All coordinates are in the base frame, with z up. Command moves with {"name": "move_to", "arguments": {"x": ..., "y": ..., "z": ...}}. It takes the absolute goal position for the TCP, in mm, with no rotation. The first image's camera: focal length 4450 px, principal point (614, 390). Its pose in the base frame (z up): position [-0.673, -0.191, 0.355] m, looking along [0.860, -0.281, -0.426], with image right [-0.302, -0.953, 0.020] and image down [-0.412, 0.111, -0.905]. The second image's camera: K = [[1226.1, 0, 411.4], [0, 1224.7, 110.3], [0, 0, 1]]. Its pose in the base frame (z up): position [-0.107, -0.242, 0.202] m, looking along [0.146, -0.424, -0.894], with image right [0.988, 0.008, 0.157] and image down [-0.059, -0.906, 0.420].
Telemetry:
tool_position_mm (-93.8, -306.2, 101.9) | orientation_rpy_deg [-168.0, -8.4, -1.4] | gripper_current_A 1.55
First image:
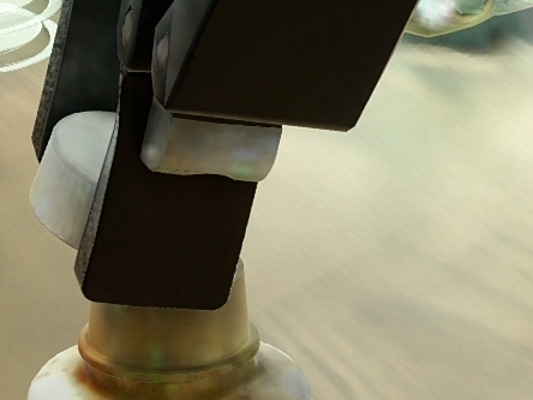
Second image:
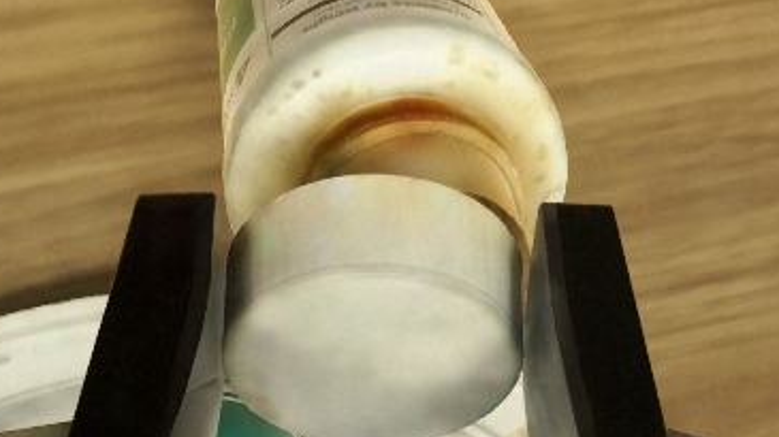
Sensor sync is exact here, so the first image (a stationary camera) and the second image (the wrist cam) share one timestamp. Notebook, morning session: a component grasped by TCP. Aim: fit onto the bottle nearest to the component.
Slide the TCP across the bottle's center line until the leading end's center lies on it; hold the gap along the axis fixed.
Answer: {"name": "move_to", "arguments": {"x": -86.5, "y": -314.3, "z": 101.9}}
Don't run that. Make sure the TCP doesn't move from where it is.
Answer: {"name": "move_to", "arguments": {"x": -93.8, "y": -306.2, "z": 101.9}}
